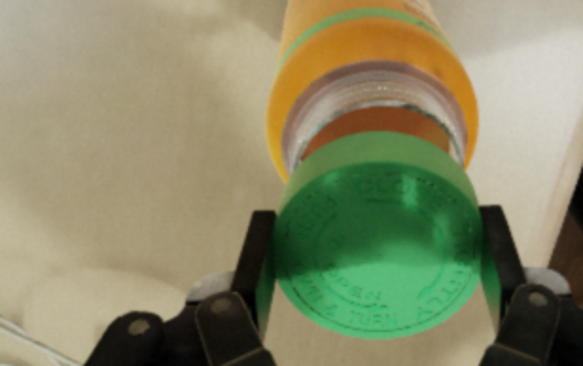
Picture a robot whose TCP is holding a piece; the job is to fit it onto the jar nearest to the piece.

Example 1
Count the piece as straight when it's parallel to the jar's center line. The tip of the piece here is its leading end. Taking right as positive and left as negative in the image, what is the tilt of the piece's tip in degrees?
4.3°
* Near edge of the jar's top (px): [368, 100]
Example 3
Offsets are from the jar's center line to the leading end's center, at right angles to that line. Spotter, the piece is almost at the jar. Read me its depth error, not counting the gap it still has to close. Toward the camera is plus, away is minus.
-11.7 mm
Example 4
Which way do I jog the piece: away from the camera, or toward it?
toward
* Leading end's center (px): [379, 220]
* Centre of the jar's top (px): [379, 179]
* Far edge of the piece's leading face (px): [389, 298]
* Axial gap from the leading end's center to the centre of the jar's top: 7.2 mm
